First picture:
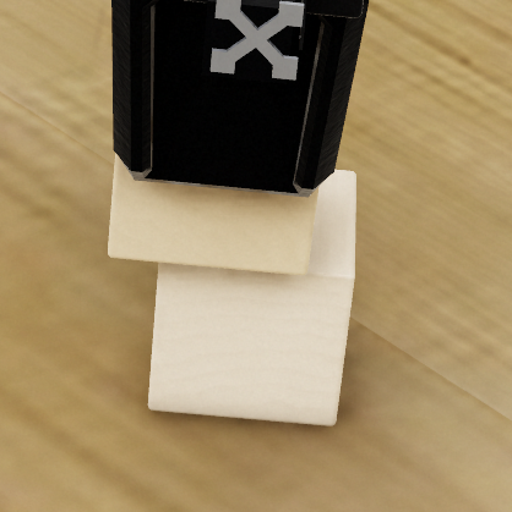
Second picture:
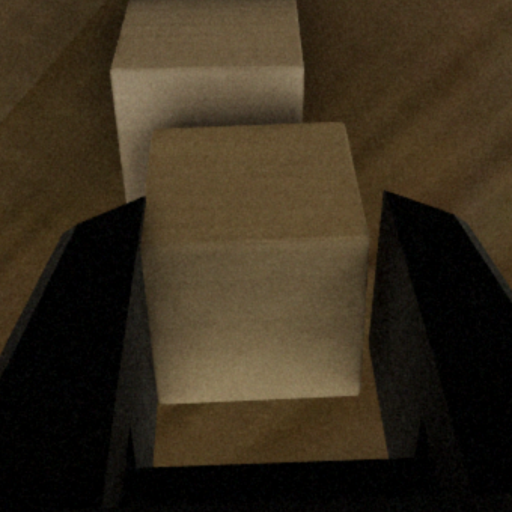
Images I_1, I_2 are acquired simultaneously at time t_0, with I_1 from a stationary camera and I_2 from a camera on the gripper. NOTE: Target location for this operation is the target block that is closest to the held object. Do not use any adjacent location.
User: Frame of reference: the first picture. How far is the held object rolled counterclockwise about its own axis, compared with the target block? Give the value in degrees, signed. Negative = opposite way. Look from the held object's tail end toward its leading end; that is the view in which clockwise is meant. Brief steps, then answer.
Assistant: Across its leading end, its midline runs from (113, 202) to (307, 221)
Matched to the target block, that would run from (113, 201) to (307, 222)
So it's rolled about 1° counterclockwise
So: 1
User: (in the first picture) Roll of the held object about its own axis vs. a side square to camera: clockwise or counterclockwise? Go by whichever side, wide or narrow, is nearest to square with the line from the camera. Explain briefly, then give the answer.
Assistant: Across its leading end, its midline runs from (113, 202) to (307, 221)
Square to the camera, that would run from (113, 201) to (307, 222)
So it's rolled about 2° counterclockwise
So: counterclockwise
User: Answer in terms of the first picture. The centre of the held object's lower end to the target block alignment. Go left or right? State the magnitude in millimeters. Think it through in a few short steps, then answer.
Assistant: Leading end at (210, 212), target block at (261, 212)
Gap along the axis ≈ 3.2 mm
Pushed straight on, it lands at (209, 230)
Its miss has a component of 49.9 px left
Scale that way ≈ 6.9 px/mm
Offset = 49.9 / 6.9 = 7.2 mm
So: right, 7.2 mm
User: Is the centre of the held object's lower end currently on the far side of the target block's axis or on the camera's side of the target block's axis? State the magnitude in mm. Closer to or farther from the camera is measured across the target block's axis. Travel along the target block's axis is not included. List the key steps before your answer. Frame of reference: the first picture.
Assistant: The first picture: leading end at (210, 212), target block at (261, 212)
The second picture: leading end at (251, 201), target block at (210, 150)
Let g be the gap along the axis, d the offset away from the first picture's camera, and s the offset to the right in the first picture
s ≈ -7.2 mm
In the first picture it looks -0.8 mm out along the axis: 0.83 g + 0.55 d + 0.01 s = -0.8
In the second picture it looks 6.8 mm across the axis (right is positive): -1.0 d - 0.08 s = 6.8
Solving: g = 3.2 mm, d = -6.2 mm
So: camera's side, 6.2 mm
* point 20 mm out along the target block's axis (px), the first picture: (272, 95)
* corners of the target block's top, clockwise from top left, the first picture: (170, 151), (357, 169), (356, 276), (158, 257)
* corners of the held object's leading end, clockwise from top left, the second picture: (152, 126), (344, 119), (339, 266), (169, 274)
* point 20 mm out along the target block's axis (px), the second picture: (206, 232)
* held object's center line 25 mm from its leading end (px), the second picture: (256, 312)
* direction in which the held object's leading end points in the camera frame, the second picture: [-0.04, -0.58, 0.82]
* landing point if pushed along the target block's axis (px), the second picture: (251, 189)
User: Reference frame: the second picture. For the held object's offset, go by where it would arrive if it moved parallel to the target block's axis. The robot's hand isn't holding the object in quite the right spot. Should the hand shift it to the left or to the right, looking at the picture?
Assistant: It should shift it to the left.
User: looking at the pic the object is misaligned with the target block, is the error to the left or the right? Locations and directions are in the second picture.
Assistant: to the right
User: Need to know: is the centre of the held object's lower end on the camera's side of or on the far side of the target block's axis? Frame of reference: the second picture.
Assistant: far side
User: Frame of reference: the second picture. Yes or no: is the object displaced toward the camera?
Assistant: No
